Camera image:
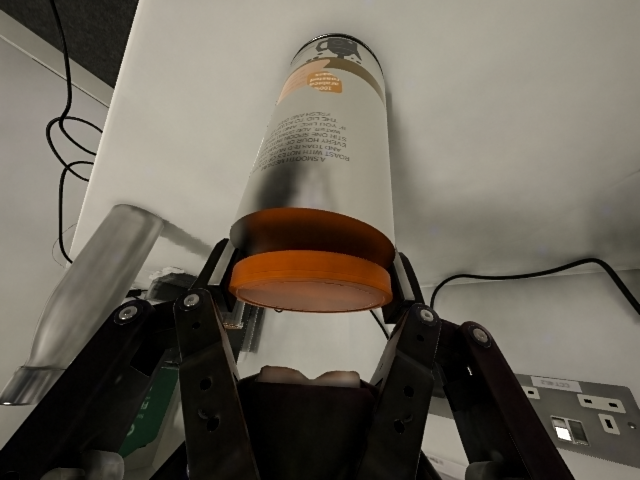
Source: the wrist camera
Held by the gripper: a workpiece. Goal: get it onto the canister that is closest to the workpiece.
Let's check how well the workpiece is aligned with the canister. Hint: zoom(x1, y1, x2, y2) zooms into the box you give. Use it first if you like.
zoom(150, 90, 460, 400)
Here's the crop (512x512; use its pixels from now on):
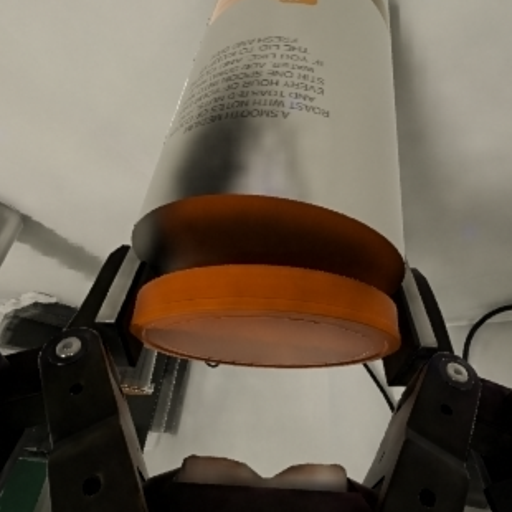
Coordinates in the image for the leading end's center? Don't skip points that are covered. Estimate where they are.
(267, 316)
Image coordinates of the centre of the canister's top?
(267, 274)
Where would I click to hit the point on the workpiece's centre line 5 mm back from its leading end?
(266, 332)
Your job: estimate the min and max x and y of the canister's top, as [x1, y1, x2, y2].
[131, 194, 406, 315]
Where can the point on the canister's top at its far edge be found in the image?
(262, 312)
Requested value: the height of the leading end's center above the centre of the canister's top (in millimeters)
7 mm
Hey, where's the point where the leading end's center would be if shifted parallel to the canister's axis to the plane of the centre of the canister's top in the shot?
(270, 294)
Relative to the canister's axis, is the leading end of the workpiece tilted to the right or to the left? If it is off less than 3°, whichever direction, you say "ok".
Left
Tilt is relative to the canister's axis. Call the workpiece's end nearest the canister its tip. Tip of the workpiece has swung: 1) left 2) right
1
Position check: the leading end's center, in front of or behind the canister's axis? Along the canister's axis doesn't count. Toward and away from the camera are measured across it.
Behind
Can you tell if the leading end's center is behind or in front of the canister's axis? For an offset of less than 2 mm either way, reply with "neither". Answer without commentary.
Behind
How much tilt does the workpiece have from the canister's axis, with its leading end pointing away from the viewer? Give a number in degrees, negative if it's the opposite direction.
0
